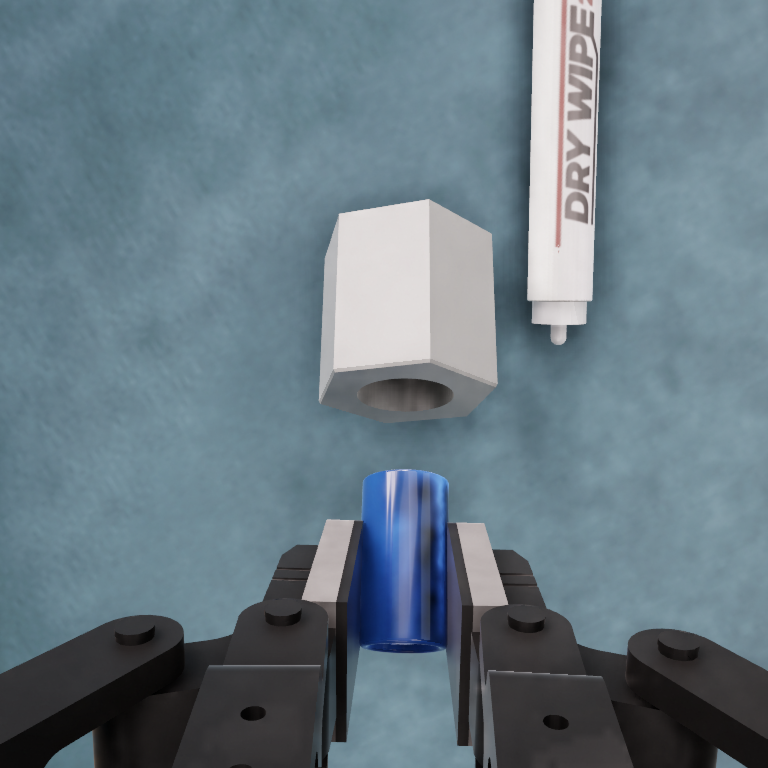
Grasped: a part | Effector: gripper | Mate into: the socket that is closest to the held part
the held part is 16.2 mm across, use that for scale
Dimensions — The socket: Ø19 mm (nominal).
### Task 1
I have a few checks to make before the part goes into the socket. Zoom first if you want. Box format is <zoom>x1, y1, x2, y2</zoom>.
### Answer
<zoom>180, 230, 630, 680</zoom>
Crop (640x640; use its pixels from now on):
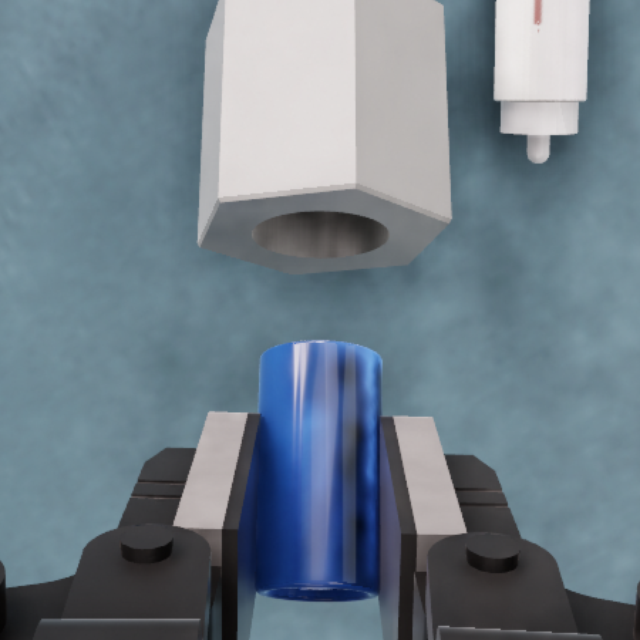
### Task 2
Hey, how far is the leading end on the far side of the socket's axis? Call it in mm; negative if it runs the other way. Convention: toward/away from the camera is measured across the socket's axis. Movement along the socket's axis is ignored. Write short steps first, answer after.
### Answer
Leading end at (320, 359), socket at (320, 235)
Gap along the axis ≈ 17.2 mm
Pushed straight in, it lands at (321, 237)
Its miss has a component of 1.3 px to the far side
Scale that way ≈ 2.47 px/mm
Offset = 1.3 / 2.47 = 0.5 mm
Answer: 0.5
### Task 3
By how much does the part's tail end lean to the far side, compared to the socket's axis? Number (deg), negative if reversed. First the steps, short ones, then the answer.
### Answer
If it were straight, the part would be seen about 76° from end-on
It's seen about 72° from end-on
Its tail end leans 76 - 72 = 4° to the near side, so its leading end points to the far side
Answer: -4
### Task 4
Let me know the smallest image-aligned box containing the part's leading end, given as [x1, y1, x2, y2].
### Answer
[260, 339, 382, 376]
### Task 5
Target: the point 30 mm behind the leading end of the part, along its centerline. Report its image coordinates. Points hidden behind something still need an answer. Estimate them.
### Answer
(317, 593)
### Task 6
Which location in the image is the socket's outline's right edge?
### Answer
(389, 236)
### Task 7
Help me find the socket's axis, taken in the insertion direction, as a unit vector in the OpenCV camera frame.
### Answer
[0.01, -0.94, 0.35]
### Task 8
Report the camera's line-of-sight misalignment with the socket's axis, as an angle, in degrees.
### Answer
70°
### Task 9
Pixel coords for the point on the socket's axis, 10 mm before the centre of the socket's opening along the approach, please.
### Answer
(320, 305)
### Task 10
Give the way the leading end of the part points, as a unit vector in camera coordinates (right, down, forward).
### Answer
[0.02, -0.91, 0.41]
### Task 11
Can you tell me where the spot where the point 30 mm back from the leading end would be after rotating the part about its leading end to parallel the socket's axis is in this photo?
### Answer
(320, 594)
